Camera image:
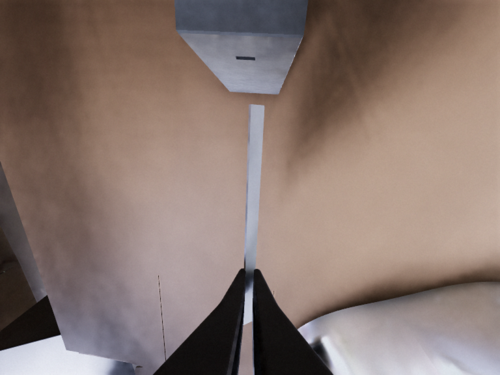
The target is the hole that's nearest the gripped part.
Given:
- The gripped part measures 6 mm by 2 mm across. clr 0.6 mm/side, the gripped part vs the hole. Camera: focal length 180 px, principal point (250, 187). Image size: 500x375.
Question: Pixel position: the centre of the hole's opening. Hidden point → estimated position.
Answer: (245, 58)

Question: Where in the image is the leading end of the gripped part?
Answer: (256, 105)

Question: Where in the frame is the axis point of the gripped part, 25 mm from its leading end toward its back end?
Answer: (254, 167)

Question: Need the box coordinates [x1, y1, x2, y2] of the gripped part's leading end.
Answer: [248, 104, 264, 105]

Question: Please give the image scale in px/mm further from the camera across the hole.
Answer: 1.0

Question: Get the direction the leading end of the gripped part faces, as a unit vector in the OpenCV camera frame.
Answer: [0.04, -0.95, -0.32]

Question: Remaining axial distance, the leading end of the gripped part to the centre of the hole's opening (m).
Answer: 0.0156 m

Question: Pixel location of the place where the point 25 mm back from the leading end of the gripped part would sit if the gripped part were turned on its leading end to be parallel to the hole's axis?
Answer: (252, 167)

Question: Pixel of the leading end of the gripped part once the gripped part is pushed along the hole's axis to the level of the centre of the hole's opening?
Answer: (259, 58)

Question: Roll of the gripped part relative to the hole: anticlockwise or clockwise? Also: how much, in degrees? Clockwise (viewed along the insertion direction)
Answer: Hard to tell from this view: probably between 44 deg clockwise and 12 deg clockwise. A closer look or another angle would help.

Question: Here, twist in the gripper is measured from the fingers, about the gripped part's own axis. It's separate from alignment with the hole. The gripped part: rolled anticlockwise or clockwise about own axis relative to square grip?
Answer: clockwise

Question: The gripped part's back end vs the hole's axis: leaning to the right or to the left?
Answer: right

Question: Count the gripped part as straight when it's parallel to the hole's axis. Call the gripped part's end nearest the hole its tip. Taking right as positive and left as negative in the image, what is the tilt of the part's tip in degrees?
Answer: -2°

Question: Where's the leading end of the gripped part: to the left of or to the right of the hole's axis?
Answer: right

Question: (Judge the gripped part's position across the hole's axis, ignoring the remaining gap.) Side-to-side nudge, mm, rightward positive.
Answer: -5.3 mm

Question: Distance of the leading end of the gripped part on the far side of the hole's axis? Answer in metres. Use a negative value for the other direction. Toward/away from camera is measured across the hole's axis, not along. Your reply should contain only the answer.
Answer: -0.0006

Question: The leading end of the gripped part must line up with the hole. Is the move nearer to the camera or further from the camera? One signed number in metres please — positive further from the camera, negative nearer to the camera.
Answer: 0.0006
